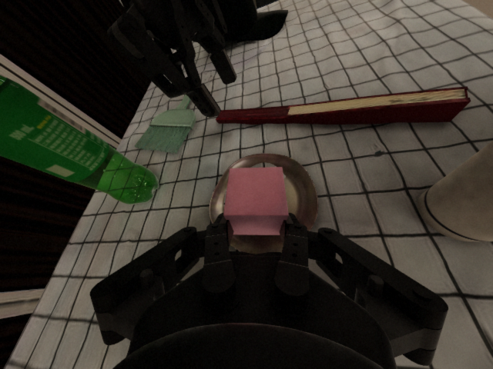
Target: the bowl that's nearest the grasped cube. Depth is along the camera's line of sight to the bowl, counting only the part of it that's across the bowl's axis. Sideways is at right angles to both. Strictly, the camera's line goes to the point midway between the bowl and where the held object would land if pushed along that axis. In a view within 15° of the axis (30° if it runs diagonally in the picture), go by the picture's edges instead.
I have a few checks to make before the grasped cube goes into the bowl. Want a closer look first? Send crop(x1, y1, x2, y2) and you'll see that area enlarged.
crop(150, 79, 440, 369)
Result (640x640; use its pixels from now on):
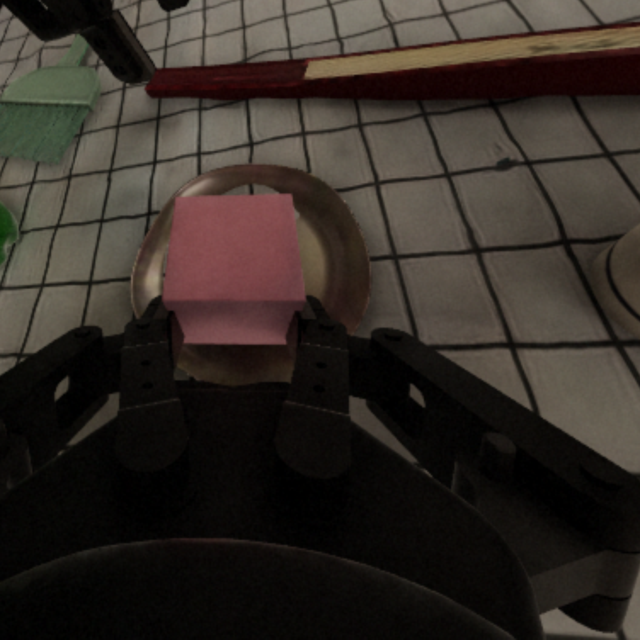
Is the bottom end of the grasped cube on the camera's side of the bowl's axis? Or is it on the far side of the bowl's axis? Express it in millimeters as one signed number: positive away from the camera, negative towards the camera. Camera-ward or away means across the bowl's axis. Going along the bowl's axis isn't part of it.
-23
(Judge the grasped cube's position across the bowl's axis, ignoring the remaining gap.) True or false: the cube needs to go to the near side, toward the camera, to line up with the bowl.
False
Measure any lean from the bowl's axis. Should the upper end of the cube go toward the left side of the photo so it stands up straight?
Yes
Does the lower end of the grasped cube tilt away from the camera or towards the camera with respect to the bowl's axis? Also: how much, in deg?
2° towards
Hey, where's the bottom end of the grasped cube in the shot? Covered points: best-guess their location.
(234, 295)
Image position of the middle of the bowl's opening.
(238, 258)
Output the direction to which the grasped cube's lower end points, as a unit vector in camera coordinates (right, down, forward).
[0.06, 0.58, 0.81]
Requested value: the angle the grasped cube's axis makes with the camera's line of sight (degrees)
25
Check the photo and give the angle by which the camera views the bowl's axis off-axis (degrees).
25
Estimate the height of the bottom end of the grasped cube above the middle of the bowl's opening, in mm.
14
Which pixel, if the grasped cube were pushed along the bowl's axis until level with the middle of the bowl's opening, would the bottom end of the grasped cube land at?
(239, 302)
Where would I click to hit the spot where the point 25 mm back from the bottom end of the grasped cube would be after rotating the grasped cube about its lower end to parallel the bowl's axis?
(222, 279)
